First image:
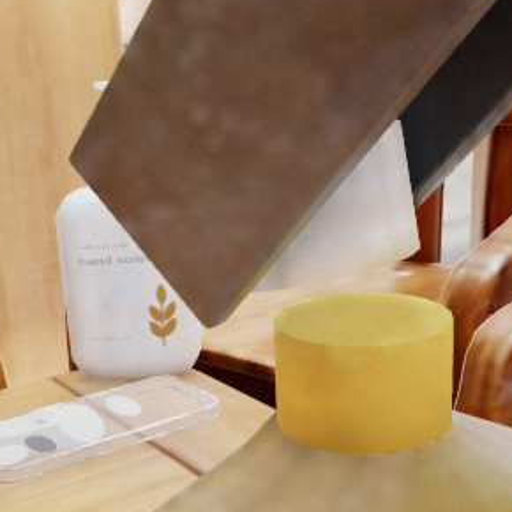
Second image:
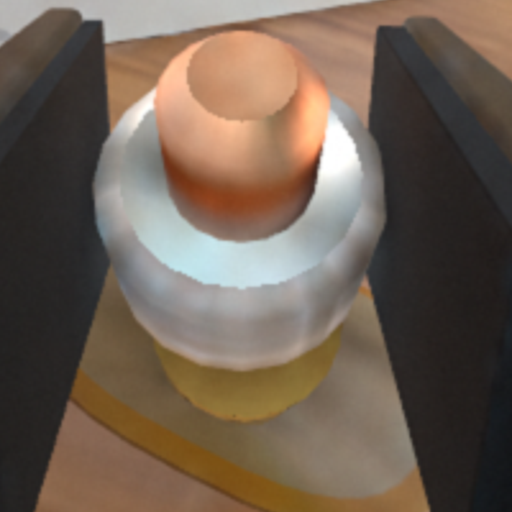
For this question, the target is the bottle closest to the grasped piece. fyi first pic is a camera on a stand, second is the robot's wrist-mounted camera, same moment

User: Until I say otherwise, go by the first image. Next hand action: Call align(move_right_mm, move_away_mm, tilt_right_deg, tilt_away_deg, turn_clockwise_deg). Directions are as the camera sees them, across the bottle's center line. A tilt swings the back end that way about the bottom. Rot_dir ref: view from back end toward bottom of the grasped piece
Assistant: align(7.1, -3.1, 9, -4, 0)

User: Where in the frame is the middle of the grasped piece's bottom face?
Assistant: (310, 263)

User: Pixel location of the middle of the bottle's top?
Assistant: (362, 316)

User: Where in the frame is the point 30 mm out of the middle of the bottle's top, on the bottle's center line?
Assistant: (359, 97)

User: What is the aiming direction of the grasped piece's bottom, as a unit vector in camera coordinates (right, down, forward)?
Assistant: [0.18, 0.96, 0.22]

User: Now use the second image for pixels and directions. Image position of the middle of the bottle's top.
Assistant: (247, 318)

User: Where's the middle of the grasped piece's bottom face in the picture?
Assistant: (241, 248)

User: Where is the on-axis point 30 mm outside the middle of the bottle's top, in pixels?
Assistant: (256, 267)

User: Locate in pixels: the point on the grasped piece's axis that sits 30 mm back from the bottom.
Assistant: (242, 115)

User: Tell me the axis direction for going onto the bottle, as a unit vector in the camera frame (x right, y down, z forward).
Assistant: [-0.05, 0.30, 0.95]

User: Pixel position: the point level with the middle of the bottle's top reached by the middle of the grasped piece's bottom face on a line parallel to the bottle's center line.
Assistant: (240, 261)

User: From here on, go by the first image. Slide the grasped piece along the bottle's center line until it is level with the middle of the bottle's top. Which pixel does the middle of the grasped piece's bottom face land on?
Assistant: (312, 311)

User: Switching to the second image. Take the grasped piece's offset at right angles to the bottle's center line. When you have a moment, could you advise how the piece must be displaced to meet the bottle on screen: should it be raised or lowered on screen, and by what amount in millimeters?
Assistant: Lowered, 7.6 mm

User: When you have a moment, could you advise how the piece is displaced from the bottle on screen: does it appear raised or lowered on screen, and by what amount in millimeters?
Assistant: Raised, 7.6 mm
